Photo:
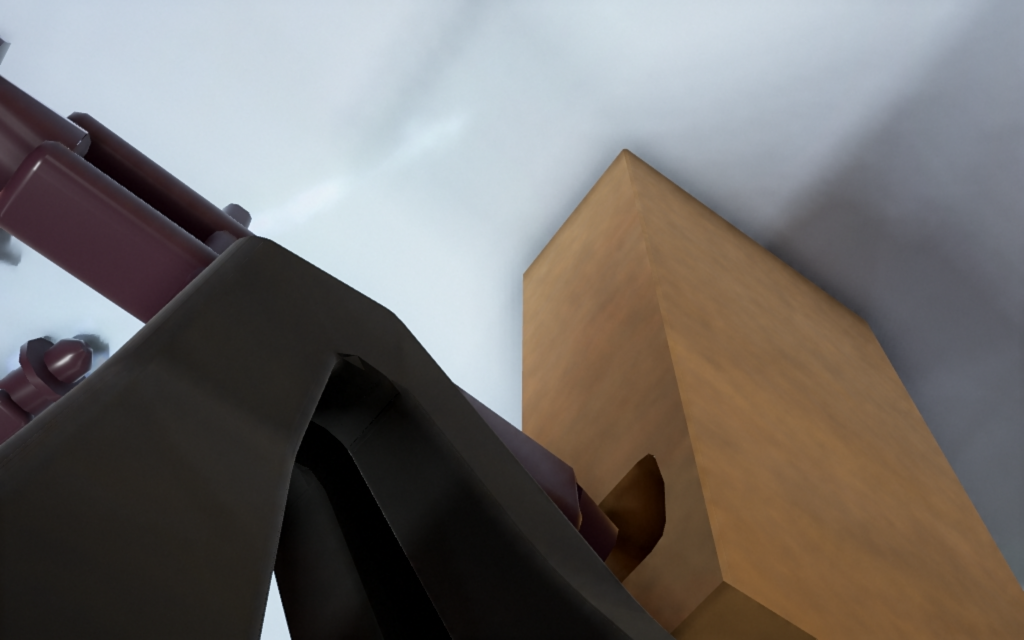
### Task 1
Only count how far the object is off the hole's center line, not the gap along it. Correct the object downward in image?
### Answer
No
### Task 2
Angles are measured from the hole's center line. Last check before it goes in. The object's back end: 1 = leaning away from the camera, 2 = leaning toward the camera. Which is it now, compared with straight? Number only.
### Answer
2
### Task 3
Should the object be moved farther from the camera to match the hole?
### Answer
No
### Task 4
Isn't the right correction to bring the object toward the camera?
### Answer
Yes
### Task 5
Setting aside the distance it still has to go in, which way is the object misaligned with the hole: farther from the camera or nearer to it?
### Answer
Farther
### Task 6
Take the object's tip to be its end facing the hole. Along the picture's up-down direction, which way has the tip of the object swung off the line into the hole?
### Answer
Downward
